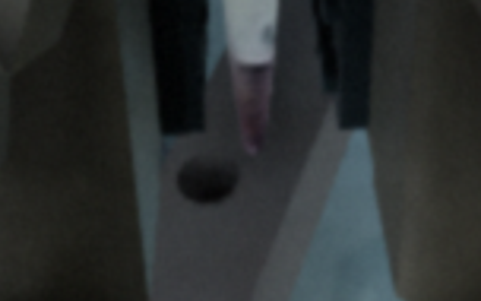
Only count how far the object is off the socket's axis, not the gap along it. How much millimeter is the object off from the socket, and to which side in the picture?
9 mm to the right

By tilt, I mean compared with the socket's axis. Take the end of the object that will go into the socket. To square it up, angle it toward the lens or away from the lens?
Toward the lens

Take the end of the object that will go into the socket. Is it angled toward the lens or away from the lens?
Away from the lens

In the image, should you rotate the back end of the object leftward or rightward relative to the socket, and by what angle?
Leftward, 6°

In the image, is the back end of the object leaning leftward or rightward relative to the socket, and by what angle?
Rightward, 6°

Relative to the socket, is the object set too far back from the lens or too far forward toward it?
Too far back from the lens, 1 mm.

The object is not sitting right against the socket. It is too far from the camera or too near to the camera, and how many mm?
Too far from the camera, by 1 mm.

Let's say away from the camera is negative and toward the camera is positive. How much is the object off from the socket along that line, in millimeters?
-1 mm
